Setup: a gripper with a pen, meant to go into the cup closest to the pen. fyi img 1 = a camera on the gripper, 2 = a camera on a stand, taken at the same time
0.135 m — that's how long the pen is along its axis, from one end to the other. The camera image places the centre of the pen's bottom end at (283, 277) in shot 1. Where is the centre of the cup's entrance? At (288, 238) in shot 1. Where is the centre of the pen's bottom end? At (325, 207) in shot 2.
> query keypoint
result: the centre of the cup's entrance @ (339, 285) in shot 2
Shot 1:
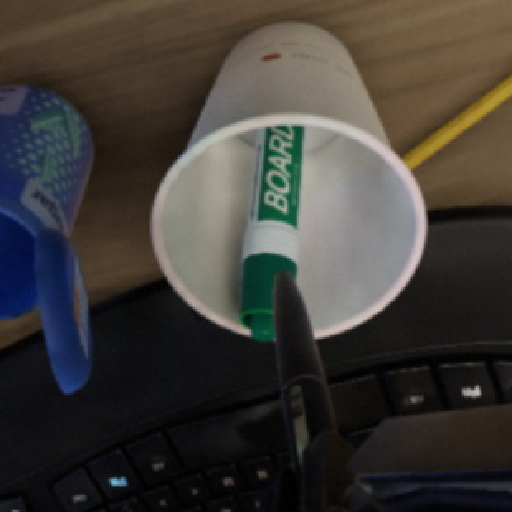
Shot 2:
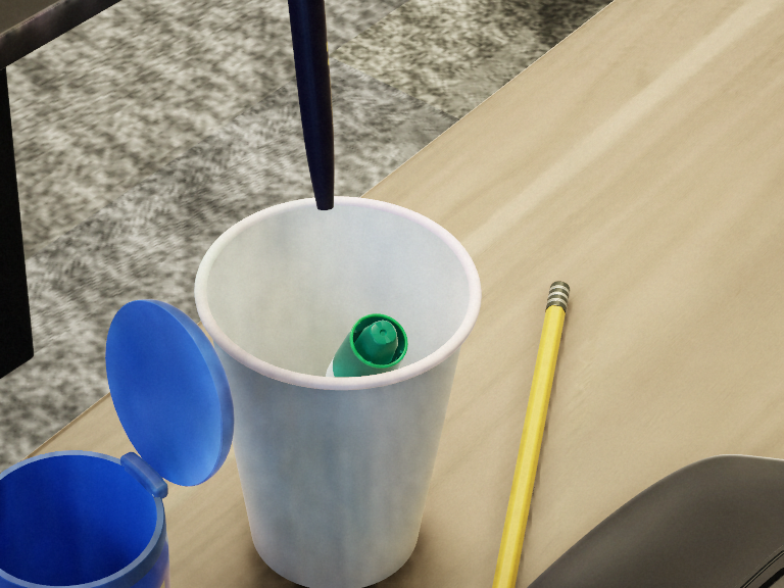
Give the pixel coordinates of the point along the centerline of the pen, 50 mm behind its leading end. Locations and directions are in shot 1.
(297, 354)
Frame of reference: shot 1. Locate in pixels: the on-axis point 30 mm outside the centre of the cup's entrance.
(288, 297)
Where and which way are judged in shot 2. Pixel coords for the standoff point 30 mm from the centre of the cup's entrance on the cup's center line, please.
(341, 209)
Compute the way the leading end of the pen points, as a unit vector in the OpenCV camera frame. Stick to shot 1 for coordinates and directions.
[-0.05, -0.35, 0.94]
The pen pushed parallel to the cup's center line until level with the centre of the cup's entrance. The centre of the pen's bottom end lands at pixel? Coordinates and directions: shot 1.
(283, 223)
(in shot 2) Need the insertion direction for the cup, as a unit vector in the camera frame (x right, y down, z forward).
[-0.04, 0.76, 0.65]
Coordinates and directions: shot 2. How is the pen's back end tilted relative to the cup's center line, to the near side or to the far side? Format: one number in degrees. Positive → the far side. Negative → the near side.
15
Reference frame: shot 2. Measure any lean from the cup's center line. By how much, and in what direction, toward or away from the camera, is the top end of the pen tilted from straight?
15° away from the camera
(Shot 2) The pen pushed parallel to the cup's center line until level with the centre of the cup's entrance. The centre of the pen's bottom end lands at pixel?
(324, 276)
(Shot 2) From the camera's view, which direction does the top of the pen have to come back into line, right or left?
Right
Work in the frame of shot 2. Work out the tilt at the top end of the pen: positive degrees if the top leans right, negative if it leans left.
-6°
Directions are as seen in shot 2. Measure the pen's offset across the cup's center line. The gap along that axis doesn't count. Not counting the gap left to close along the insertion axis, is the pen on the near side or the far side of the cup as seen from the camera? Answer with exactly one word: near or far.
far
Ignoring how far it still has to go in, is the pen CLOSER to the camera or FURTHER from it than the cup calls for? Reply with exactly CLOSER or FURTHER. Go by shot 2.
FURTHER
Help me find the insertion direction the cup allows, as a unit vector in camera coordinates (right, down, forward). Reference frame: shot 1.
[0.02, -0.59, 0.80]
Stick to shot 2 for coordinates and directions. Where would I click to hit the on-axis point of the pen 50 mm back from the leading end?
(310, 50)
